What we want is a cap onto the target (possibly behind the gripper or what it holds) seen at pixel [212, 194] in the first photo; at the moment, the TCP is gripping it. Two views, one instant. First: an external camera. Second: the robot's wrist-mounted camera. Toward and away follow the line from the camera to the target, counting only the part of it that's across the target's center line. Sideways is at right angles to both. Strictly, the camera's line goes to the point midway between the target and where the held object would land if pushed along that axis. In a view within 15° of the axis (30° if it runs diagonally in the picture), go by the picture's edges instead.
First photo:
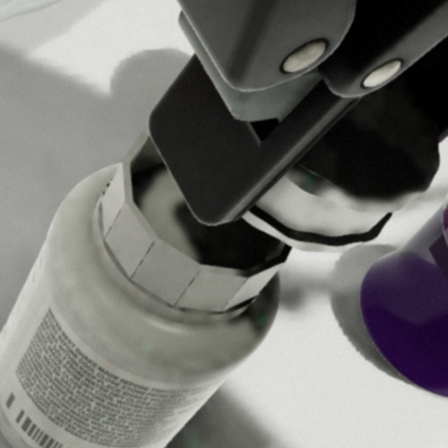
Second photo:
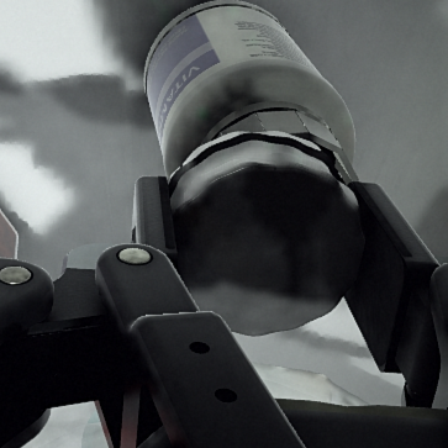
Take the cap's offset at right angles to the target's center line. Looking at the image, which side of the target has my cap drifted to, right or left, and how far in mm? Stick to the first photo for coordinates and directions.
Right, 6.7 mm

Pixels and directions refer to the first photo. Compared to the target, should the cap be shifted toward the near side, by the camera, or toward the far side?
Toward the near side, 7.3 mm.

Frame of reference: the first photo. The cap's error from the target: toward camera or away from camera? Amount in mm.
Away from camera, 7.3 mm.

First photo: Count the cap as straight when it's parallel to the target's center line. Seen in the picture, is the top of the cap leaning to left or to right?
right

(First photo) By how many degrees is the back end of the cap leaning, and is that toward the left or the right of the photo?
5°, toward the right.

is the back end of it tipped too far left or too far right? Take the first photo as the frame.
right
